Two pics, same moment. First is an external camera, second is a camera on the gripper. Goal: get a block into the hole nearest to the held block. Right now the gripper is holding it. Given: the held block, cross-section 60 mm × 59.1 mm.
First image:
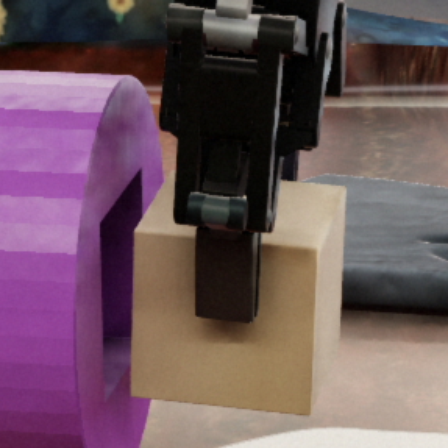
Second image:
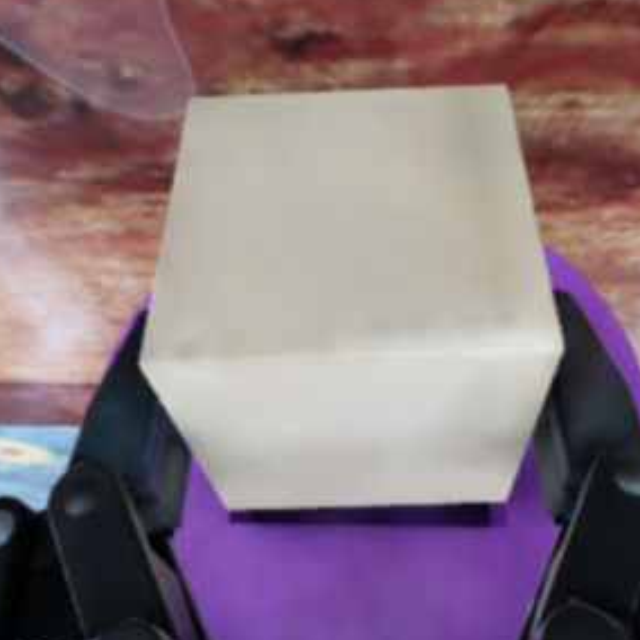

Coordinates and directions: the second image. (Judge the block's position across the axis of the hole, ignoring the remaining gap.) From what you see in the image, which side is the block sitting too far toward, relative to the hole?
The left
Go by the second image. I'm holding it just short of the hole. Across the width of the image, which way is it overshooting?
To the left.
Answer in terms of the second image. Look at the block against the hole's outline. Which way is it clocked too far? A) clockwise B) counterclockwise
B
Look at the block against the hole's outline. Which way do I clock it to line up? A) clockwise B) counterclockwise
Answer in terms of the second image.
A
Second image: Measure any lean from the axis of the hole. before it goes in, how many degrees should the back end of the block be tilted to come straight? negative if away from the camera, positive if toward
+3°
